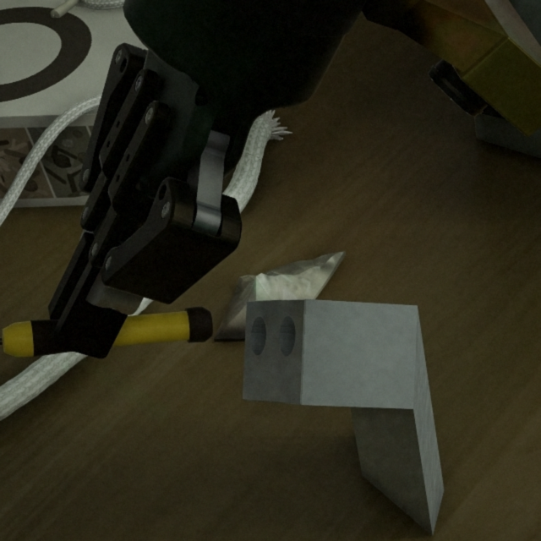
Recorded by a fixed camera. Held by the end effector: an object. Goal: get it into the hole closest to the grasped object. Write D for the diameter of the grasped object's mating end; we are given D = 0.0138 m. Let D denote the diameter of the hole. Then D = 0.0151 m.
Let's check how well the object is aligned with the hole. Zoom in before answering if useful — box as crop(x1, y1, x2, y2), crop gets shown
crop(90, 180, 350, 440)
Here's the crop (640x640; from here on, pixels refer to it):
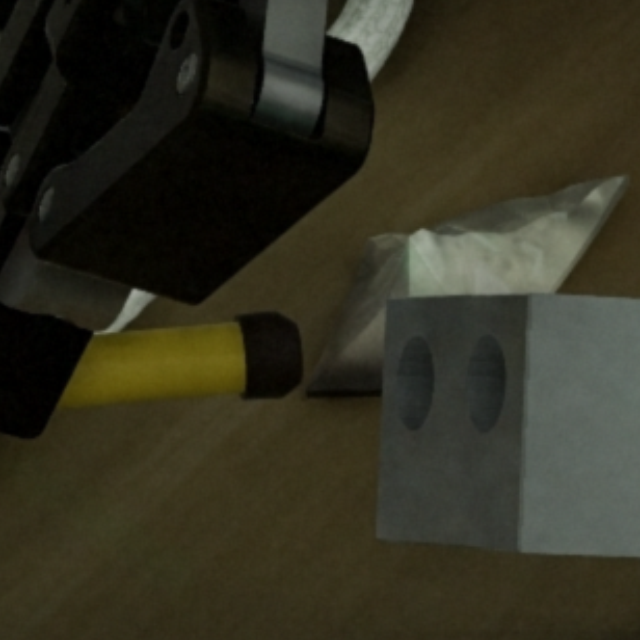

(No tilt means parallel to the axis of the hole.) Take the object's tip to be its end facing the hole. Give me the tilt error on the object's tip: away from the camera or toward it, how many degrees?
Toward the camera, 13°

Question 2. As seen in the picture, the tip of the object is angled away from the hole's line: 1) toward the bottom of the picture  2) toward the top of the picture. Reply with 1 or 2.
2

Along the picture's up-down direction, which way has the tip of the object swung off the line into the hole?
Upward

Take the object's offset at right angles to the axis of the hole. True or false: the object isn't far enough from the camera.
True

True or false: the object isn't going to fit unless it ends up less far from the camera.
False

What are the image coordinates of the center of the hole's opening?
(415, 383)

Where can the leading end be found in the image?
(297, 352)

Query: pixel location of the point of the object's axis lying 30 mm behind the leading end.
(107, 368)

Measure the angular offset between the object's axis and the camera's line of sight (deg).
81 degrees

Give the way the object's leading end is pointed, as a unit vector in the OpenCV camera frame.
[0.98, -0.08, 0.19]

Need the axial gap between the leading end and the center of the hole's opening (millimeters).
23 mm

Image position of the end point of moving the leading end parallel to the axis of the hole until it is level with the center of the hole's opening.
(430, 359)
